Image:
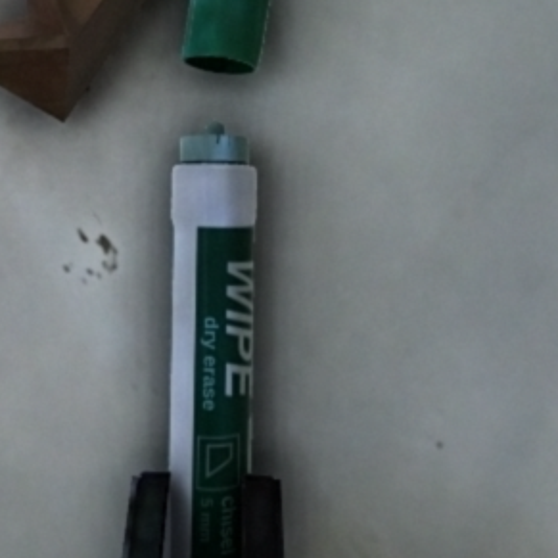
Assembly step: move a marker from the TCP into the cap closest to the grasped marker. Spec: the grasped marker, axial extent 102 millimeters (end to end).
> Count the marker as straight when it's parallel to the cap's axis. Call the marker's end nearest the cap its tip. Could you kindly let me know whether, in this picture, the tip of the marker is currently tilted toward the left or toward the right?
The tip is tilted toward the left.
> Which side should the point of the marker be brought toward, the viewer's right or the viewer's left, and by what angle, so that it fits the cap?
The viewer's right, 7°
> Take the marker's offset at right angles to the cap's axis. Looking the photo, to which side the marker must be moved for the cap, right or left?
Left
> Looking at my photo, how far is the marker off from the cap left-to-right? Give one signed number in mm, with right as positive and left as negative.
+0.7 mm
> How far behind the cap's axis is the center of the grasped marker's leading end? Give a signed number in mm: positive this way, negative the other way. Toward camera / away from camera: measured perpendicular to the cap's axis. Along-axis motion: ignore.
-1.7
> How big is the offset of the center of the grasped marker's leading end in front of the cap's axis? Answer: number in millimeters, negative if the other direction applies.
1.7
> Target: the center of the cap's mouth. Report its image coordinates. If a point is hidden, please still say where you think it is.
(219, 65)
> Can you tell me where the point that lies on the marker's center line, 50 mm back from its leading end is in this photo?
(211, 366)
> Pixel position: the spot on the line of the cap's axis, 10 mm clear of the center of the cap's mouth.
(213, 112)
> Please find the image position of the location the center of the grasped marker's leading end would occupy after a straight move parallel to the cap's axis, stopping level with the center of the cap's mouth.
(223, 64)
